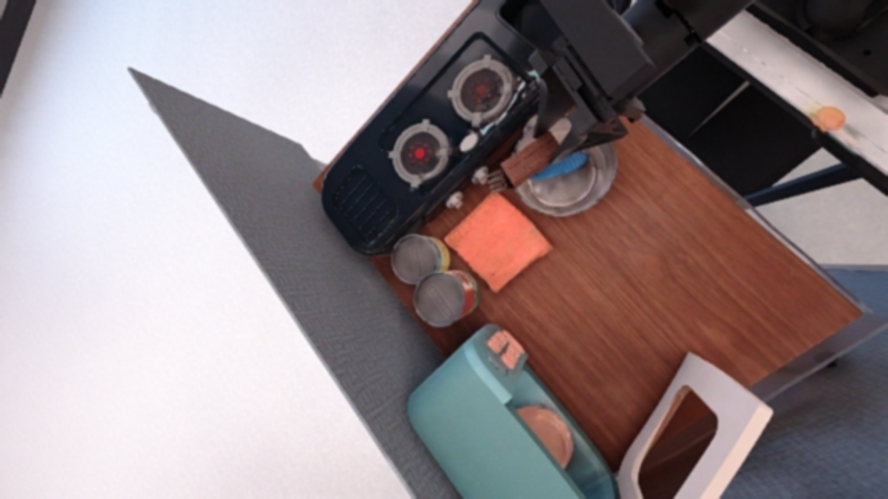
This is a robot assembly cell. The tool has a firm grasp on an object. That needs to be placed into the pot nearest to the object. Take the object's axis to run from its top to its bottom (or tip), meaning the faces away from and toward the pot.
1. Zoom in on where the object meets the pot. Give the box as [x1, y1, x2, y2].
[420, 50, 680, 310]
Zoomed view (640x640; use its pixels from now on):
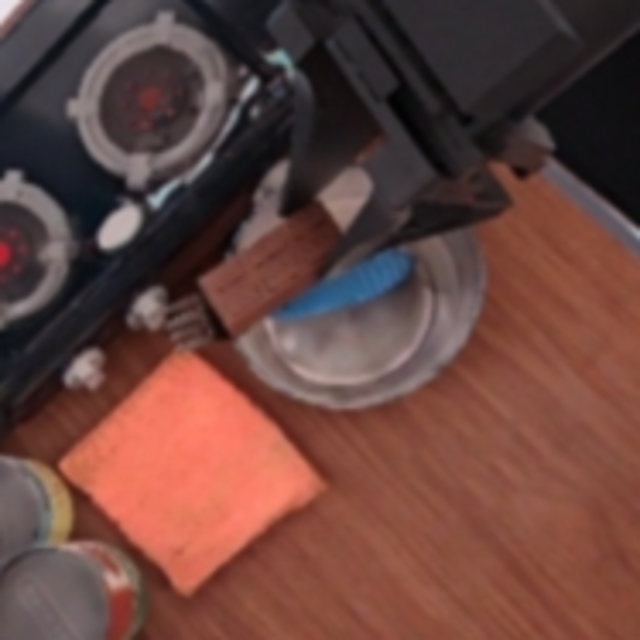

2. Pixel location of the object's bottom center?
(275, 269)

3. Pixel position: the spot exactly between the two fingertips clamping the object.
(304, 249)

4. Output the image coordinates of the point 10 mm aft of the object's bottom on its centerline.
(273, 263)

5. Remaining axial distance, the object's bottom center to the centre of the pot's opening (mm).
Can't tell exactly from nearly end-on: roughly 0 to 44 mm. A look from the side would help.

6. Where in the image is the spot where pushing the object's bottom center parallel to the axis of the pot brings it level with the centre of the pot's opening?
(277, 277)

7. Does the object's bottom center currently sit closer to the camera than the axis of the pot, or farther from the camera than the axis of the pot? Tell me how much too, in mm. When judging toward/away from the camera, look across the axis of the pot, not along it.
farther, 10.1 mm

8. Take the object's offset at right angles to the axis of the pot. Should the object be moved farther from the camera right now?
No

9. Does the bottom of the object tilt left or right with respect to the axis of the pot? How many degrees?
0°
